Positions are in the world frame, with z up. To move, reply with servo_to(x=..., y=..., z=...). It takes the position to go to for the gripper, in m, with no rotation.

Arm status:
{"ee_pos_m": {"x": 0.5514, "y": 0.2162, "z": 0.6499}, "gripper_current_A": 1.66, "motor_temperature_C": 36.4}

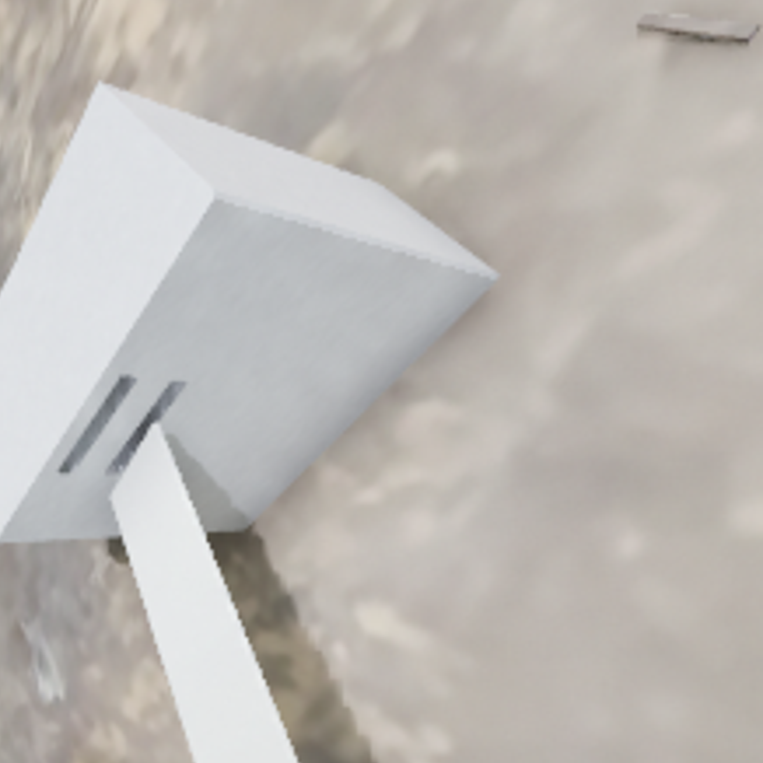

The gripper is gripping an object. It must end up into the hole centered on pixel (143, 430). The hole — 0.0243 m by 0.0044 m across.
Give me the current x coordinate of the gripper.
0.5514 m
